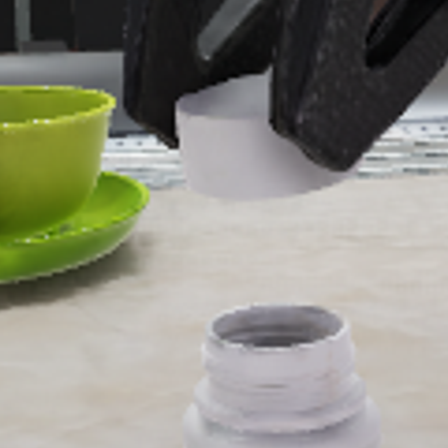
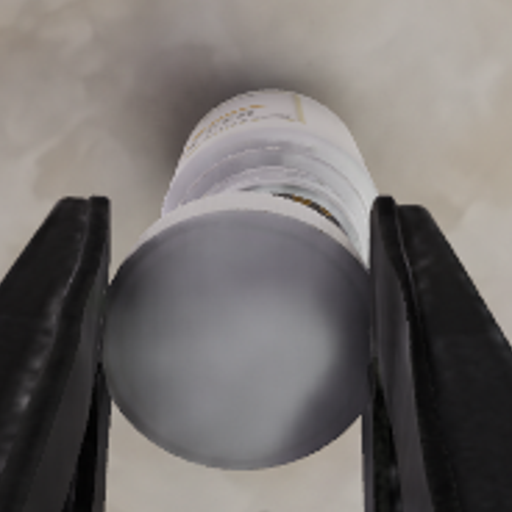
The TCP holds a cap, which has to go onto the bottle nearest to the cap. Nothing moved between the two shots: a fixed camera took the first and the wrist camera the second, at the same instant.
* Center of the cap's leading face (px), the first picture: [274, 170]
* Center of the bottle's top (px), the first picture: [277, 324]
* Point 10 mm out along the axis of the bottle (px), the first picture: [274, 267]
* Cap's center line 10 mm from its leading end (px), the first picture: [266, 109]
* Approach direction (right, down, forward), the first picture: [0.02, 1.00, 0.03]
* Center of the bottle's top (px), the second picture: [273, 267]
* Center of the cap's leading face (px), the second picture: [243, 315]
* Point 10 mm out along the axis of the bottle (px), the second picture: [273, 291]
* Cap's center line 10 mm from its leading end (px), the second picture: [242, 338]
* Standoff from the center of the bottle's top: 27.4 mm
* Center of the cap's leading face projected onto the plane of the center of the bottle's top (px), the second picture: [247, 243]
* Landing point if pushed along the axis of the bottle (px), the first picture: [280, 334]
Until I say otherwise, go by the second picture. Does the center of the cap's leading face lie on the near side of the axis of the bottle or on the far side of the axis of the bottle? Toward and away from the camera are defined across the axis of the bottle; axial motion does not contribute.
Near side
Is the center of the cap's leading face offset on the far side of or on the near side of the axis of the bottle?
Near side
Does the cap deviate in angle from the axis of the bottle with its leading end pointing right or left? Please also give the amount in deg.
Left, 0.3 degrees
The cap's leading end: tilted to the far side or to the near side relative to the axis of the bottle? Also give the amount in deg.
Far side, 7.2 degrees
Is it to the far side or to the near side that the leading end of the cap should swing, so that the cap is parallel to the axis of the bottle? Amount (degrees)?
Near side, 7.2 degrees
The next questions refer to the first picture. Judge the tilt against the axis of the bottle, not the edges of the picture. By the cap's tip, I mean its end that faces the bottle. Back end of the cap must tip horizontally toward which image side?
Right
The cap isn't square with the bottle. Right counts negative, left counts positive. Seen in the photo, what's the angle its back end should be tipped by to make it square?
-4.8°
